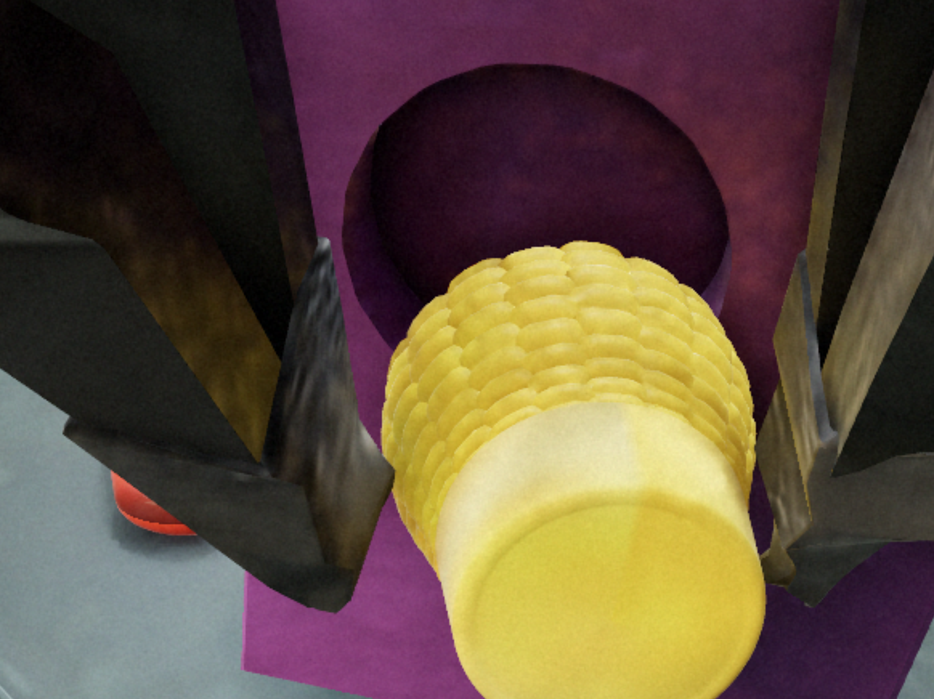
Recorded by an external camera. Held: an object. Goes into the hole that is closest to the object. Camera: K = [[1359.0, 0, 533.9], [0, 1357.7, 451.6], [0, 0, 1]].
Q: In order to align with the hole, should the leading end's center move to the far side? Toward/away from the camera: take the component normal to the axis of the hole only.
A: No

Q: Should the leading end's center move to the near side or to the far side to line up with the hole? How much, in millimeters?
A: 14 mm to the near side

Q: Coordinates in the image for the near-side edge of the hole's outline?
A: (578,68)

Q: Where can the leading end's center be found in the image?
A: (561,405)

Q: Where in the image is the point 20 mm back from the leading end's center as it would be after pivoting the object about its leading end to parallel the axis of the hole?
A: (536,519)

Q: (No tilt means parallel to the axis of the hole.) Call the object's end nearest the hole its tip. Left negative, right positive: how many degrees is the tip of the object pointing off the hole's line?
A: -11°

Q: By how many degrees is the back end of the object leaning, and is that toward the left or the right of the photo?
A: 11°, toward the right.

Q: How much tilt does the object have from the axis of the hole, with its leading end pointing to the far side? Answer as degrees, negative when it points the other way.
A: 9

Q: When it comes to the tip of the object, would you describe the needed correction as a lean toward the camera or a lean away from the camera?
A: Toward

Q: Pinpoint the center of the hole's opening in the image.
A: (533,255)

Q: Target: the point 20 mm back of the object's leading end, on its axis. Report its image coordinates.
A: (583,501)

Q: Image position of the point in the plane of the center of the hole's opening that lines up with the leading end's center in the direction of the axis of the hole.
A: (567,376)

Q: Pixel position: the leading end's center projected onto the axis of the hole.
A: (525,283)
